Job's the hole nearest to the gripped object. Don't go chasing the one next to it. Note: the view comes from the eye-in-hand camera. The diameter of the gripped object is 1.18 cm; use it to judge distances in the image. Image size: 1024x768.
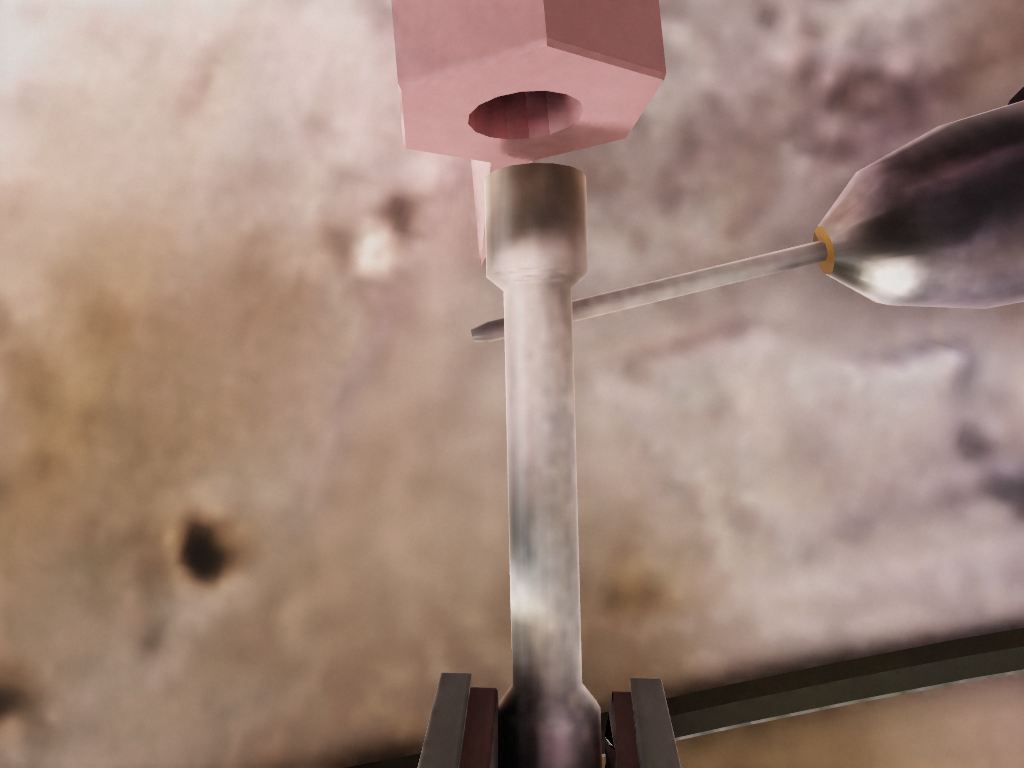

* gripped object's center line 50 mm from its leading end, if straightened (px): (574, 609)
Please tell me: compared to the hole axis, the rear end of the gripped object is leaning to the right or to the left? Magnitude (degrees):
left, 3.8°
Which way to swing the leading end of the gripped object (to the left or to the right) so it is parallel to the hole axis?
left
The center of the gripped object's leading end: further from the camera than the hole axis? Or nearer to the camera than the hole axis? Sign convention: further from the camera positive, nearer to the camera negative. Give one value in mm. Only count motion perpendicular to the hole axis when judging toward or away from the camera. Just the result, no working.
7.2
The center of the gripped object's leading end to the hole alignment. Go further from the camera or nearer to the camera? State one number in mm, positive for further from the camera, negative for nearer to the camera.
-7.2
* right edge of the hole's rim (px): (583, 110)
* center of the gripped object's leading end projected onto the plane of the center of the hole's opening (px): (531, 140)
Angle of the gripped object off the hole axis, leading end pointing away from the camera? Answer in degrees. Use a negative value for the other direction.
-0.7
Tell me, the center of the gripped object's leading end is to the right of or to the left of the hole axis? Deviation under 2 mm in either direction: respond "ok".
ok
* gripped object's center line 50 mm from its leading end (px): (545, 609)
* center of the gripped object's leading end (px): (534, 179)
